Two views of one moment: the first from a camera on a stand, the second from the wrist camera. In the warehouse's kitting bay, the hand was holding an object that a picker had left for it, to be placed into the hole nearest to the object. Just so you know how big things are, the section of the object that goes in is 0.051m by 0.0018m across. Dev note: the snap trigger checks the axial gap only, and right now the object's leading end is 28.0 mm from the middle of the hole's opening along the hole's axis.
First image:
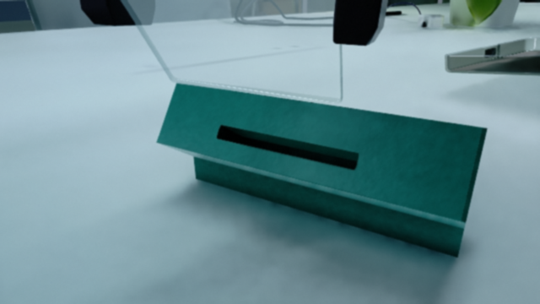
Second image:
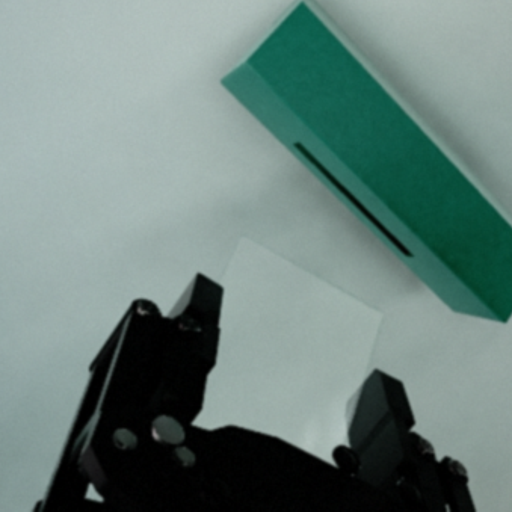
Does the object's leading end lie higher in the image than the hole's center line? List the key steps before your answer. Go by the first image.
Leading end at (252, 91), hole at (280, 145)
Gap along the axis ≈ 28.0 mm
Pushed straight in, it lands at (290, 121)
Its miss has a component of 22.1 px up in the image
Scale that way ≈ 2.76 px/mm
Offset = 22.1 / 2.76 = 8.0 mm
Answer: yes

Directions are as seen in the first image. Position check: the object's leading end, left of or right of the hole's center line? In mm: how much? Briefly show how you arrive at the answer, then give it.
Leading end at (252, 91), hole at (280, 145)
Gap along the axis ≈ 28.0 mm
Pushed straight in, it lands at (290, 121)
Its miss has a component of 9.8 px right
Scale that way ≈ 2.69 px/mm
Offset = 9.8 / 2.69 = 3.6 mm
Answer: right, 3.6 mm

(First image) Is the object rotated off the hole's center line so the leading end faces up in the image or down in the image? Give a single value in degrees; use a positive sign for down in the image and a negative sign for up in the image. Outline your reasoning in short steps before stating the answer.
Leading end at (252, 91)
20 mm back along its center line: (233, 39)
If it were straight, that would be at (212, 58)
The difference has a component of 17.4 px up in the image
At about 3.79 px/mm, that's 17.4 / 3.79 = 4.6 mm
Its back end leans asin(4.6 / 20) = 13° that way, so its leading end points down in the image
Answer: 13

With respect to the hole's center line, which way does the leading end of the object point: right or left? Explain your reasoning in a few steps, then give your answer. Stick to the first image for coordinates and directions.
Leading end at (252, 91)
20 mm back along its center line: (233, 39)
If it were straight, that would be at (212, 58)
The difference has a component of 19.0 px right
At about 3.73 px/mm, that's 19.0 / 3.73 = 5.1 mm
Its back end leans asin(5.1 / 20) = 15° that way, so its leading end points left
Answer: left

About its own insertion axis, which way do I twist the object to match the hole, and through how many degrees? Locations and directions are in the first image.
Clockwise, through 7 degrees.

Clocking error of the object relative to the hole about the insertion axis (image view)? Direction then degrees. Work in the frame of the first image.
CCW 7 deg

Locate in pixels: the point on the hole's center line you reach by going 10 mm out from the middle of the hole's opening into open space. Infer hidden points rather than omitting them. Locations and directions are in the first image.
(268, 137)

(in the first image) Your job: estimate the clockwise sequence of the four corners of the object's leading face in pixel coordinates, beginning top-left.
(174, 78), (343, 99), (341, 104), (172, 83)

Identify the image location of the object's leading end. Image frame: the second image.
(315, 274)

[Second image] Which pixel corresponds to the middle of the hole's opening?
(355, 202)

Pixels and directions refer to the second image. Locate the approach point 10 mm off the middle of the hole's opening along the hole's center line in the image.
(336, 225)

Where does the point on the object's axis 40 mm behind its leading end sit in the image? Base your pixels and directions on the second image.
(265, 405)

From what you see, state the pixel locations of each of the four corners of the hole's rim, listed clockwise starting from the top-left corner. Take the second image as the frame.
(292, 144), (299, 142), (415, 257), (406, 256)

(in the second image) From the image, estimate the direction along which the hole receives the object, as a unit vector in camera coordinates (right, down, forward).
[0.60, -0.74, 0.30]

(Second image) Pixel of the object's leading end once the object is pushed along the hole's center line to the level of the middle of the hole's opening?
(370, 203)

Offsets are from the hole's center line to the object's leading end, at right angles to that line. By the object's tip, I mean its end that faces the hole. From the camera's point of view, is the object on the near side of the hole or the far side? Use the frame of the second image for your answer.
The near side.
